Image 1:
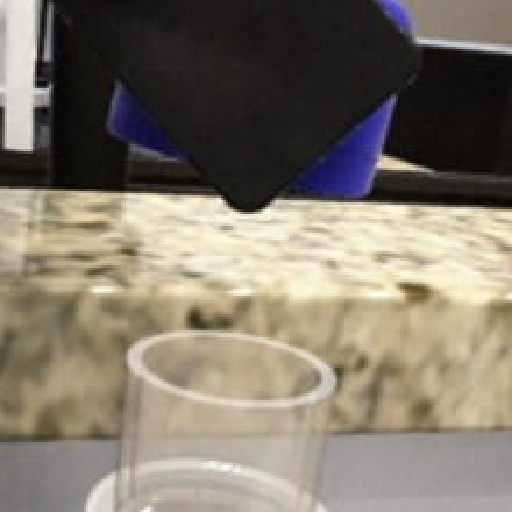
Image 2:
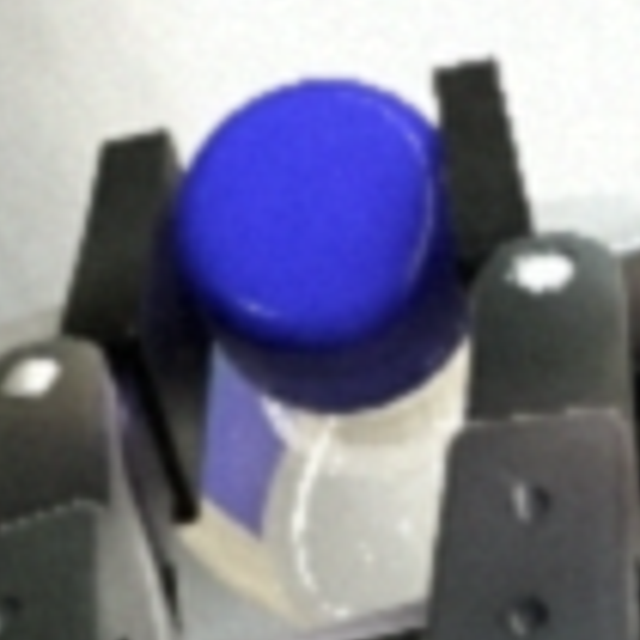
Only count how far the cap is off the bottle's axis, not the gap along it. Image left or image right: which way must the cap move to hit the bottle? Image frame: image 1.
Image right
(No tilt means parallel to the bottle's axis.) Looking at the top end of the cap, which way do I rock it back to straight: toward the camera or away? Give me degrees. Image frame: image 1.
Toward the camera, 2°
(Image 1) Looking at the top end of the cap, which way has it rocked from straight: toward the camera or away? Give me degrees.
Away from the camera, 2°
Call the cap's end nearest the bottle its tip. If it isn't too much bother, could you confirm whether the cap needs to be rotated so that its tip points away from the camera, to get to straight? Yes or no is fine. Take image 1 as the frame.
Yes
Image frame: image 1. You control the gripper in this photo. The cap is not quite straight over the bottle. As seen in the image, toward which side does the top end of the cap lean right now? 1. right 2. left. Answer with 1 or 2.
1
